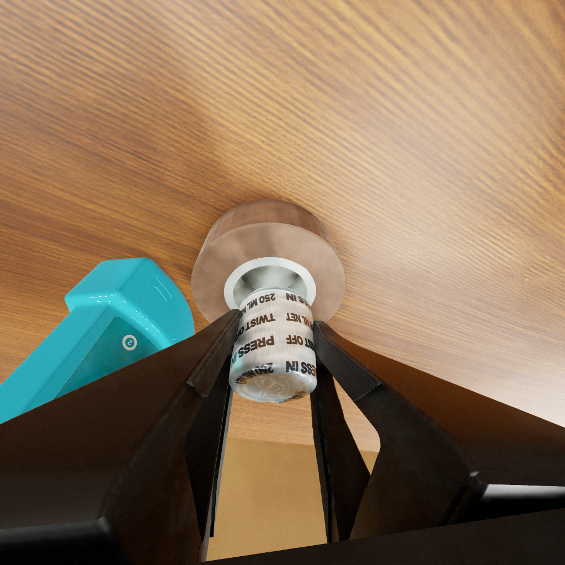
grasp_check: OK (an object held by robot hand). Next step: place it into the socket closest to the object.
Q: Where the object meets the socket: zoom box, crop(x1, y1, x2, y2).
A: crop(200, 210, 400, 410)
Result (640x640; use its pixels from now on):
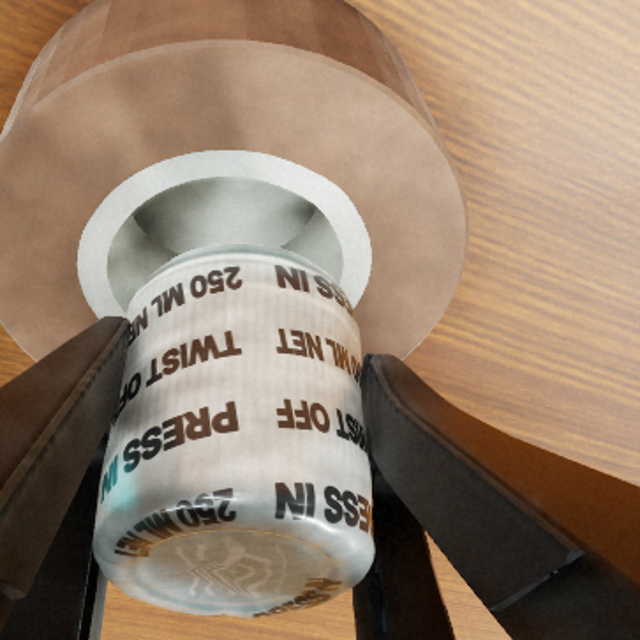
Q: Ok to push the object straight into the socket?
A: No. Tilt the object's tail end 3° to the right and 6° toward the viewer, pivoting on its leading end. Shift the object 2.1 mm to the left and 5.3 mm toward the viewer. Then push it straight in.
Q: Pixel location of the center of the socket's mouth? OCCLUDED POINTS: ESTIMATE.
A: (226, 273)
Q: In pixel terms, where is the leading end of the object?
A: (241, 314)
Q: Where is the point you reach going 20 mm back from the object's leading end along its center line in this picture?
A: (238, 438)
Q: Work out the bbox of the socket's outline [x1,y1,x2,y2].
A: [106, 177, 343, 353]
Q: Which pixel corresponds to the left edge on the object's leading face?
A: (133, 314)
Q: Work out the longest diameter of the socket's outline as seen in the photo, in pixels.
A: 236
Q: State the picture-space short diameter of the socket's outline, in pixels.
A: 176
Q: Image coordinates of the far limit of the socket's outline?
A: (229, 353)
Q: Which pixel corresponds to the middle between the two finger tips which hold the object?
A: (235, 390)
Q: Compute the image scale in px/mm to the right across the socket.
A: 7.0
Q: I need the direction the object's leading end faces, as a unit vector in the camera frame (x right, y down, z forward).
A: [0.00, -0.70, 0.72]
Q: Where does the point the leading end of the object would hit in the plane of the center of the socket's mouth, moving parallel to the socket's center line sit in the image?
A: (241, 299)
